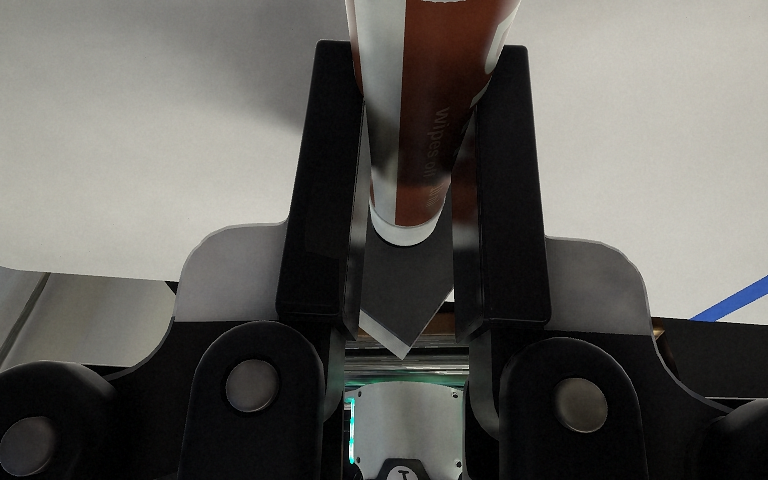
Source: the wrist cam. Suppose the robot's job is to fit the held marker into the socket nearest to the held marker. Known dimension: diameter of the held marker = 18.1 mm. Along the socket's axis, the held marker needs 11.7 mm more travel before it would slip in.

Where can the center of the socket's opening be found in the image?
(402,218)

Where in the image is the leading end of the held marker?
(404,213)

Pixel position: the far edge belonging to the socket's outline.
(406,190)

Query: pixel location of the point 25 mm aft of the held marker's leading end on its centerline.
(408,179)

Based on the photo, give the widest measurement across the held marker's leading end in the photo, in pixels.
66

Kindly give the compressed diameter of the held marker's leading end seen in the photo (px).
63

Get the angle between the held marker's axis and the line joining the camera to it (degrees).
17

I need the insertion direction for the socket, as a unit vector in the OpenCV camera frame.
[0.00, 0.34, 0.94]

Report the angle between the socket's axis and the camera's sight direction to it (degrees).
23

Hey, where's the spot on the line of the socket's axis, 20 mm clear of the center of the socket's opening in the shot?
(406,188)

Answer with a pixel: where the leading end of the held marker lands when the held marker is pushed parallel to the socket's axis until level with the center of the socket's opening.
(402,229)

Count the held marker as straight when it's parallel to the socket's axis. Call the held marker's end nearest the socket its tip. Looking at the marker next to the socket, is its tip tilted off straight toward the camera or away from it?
Its tip is tilted off away from the camera.

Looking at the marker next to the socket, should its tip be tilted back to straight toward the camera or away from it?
Its tip should be tilted back toward the camera.

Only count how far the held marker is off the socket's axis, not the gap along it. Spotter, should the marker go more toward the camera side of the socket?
No

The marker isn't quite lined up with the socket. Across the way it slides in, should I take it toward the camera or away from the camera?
away
